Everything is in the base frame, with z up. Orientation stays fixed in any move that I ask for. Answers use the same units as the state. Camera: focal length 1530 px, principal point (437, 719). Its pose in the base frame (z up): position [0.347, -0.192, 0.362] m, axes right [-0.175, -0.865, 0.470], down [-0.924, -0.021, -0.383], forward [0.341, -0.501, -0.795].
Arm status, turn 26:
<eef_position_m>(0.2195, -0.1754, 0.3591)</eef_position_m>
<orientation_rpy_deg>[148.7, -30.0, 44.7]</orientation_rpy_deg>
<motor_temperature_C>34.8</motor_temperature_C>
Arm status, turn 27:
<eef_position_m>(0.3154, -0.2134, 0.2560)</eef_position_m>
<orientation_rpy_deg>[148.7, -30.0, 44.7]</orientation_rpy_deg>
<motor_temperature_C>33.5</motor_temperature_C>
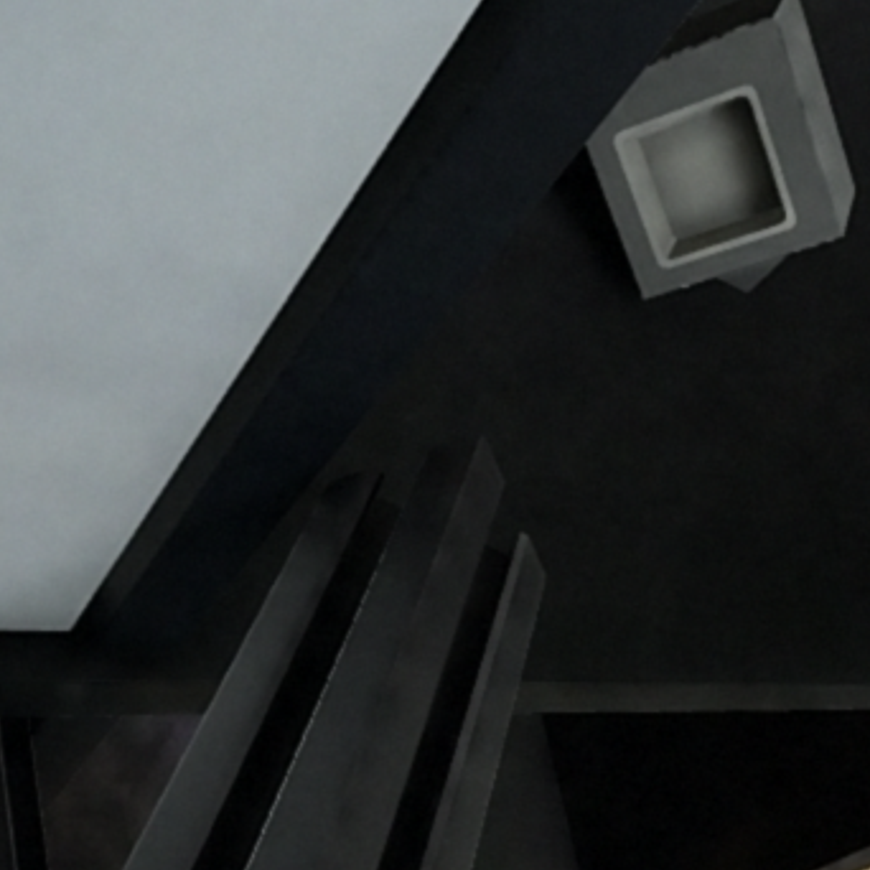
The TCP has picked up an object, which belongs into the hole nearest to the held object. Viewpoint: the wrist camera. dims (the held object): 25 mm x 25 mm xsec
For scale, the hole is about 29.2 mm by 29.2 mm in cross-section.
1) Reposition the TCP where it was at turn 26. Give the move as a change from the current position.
(-0.0959, 0.0380, 0.1031)
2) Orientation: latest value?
[148.7, -30.0, 44.7]
